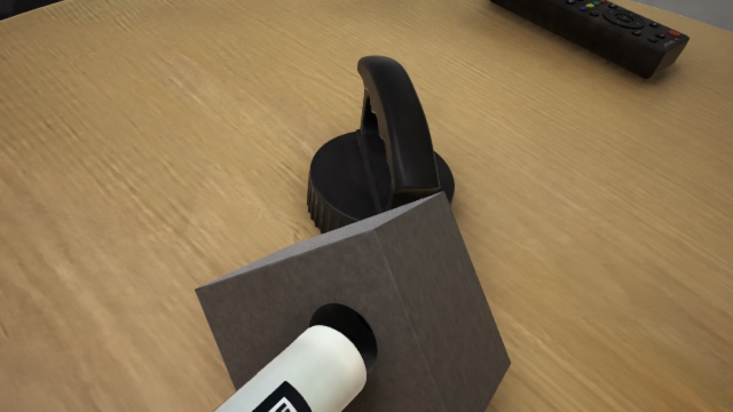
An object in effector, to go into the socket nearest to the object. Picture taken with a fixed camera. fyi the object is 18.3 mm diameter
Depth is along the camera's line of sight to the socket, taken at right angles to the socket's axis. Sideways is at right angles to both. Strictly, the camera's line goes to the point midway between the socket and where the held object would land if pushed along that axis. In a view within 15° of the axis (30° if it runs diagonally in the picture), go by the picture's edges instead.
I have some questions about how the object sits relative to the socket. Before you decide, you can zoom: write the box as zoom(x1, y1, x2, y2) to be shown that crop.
zoom(240, 222, 430, 412)
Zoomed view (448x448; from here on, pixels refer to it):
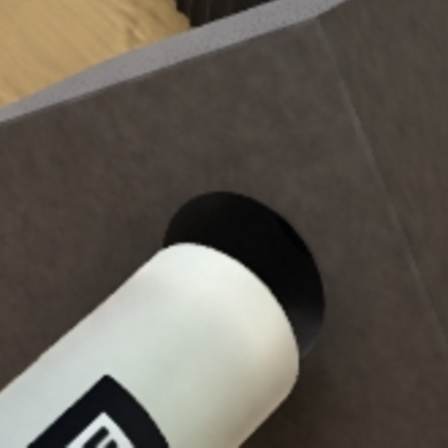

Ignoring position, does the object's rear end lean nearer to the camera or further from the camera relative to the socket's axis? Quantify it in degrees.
further, 9 degrees

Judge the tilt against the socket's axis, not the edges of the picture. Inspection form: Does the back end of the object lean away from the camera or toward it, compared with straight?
The back end leans 9° away from the camera.

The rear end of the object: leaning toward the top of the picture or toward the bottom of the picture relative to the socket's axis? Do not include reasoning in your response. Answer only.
down

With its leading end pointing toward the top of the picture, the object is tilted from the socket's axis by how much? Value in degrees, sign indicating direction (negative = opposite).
3

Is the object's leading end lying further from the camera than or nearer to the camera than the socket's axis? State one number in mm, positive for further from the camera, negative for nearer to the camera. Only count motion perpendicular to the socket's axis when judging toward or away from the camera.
-1

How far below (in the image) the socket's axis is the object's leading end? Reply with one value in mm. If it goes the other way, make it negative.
2

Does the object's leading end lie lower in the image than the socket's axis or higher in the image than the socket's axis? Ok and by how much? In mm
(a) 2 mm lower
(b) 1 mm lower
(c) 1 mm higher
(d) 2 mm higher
a
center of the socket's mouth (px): [240, 281]
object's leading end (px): [221, 324]
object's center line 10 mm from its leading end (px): [156, 387]
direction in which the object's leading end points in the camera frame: [0.54, -0.35, 0.77]
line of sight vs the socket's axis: 42 degrees
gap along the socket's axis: 7 mm
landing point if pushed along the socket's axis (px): [258, 292]
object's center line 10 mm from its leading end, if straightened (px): [160, 375]
